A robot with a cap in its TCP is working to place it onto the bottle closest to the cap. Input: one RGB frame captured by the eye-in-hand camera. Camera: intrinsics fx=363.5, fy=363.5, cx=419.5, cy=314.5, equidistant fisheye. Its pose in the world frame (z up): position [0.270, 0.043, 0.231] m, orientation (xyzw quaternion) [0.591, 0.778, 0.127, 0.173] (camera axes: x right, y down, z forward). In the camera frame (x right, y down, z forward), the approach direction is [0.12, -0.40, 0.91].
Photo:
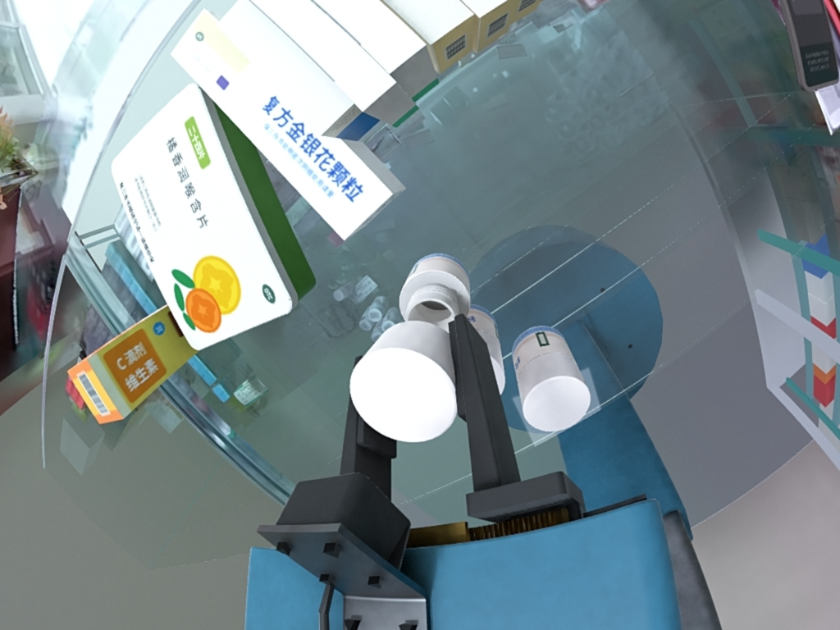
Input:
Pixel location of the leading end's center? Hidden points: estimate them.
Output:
[419, 365]
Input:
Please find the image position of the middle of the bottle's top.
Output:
[430, 322]
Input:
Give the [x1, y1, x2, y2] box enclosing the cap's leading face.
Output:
[373, 320, 467, 405]
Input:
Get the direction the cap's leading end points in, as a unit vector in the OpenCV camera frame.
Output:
[0.24, -0.34, 0.91]
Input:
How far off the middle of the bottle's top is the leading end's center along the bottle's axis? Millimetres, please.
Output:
37.6 mm
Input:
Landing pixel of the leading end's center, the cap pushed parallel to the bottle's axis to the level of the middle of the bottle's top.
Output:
[428, 326]
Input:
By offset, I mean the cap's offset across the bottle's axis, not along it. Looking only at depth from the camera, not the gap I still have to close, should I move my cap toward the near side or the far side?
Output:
Toward the near side.
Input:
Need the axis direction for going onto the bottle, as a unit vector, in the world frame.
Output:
[0.00, 0.00, -1.00]
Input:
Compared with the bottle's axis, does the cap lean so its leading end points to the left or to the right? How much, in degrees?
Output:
Right, 7.6°
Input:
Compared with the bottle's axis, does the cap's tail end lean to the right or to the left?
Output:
Left
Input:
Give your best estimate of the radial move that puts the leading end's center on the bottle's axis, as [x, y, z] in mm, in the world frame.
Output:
[-2.9, 0.5, 0.0]
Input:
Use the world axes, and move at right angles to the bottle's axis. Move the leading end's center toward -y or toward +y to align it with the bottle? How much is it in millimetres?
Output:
+y, 0.5 mm
